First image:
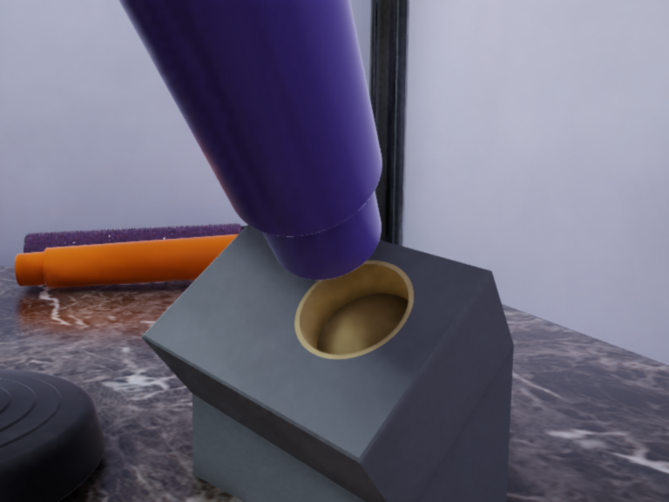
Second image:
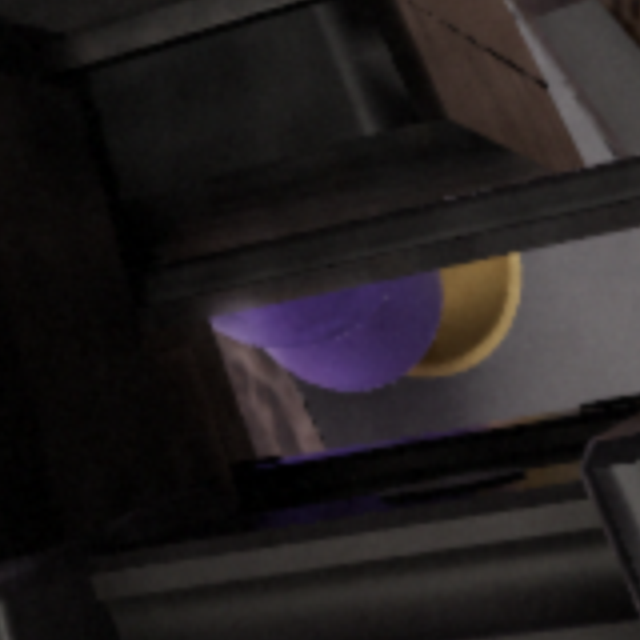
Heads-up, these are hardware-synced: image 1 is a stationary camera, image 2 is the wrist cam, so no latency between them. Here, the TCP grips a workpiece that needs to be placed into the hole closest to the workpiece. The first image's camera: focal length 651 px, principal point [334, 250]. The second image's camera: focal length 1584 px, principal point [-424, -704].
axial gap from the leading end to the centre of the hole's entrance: 16.0 mm
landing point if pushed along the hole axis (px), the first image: [351, 283]
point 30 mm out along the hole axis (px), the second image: [322, 197]
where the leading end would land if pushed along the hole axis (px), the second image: [377, 303]
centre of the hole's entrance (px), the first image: [352, 306]

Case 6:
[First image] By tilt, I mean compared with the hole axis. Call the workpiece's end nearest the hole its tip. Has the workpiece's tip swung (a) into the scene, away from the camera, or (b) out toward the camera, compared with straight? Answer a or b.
a

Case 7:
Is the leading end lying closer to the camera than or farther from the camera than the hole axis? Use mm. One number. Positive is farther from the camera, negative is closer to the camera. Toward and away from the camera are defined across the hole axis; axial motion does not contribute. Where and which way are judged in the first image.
7.2
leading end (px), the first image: [327, 236]
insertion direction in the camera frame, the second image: [0.60, 0.54, 0.59]
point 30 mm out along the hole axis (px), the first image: [302, 211]
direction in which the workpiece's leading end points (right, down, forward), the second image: [0.58, 0.70, 0.41]
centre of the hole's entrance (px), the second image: [396, 245]
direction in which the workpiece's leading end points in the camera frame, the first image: [0.21, 0.57, 0.79]
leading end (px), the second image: [339, 281]
